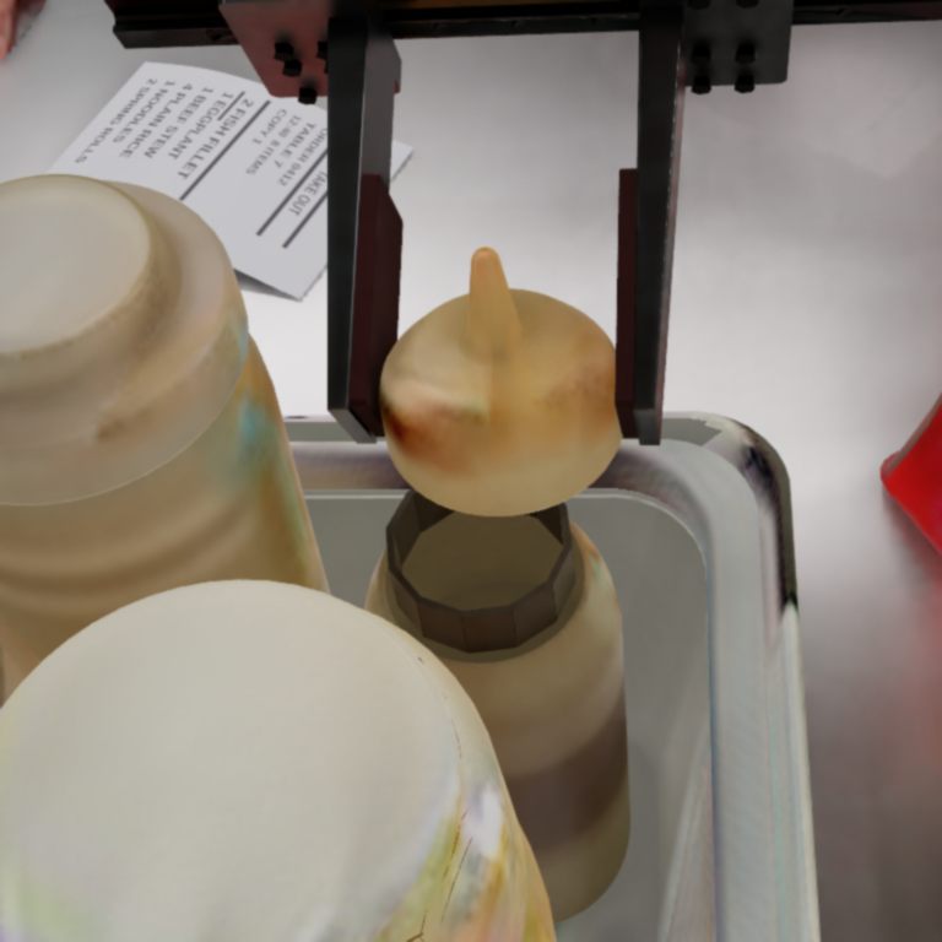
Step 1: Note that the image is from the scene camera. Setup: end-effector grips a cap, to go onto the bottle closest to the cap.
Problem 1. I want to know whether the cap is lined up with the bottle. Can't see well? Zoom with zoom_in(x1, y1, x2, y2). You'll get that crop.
zoom_in(240, 190, 740, 690)
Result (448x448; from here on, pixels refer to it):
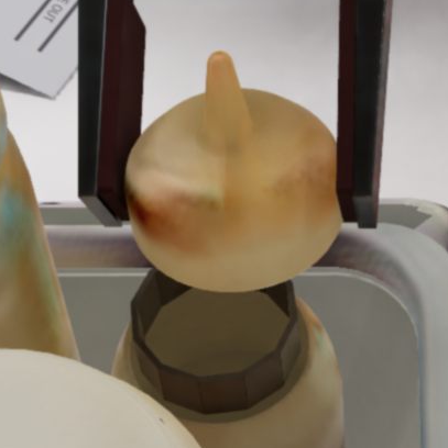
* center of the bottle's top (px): [213, 310]
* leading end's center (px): [237, 213]
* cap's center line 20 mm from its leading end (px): [229, 141]
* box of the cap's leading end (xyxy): [131, 139, 344, 294]
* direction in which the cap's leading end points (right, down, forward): [0.10, 0.66, 0.74]
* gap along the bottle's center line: 32.2 mm
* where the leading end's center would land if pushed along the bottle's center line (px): [249, 305]

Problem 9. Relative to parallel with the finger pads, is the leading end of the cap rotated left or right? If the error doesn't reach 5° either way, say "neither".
neither

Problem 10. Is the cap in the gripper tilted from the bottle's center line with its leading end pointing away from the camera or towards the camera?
towards

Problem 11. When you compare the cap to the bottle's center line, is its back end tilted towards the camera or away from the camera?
away
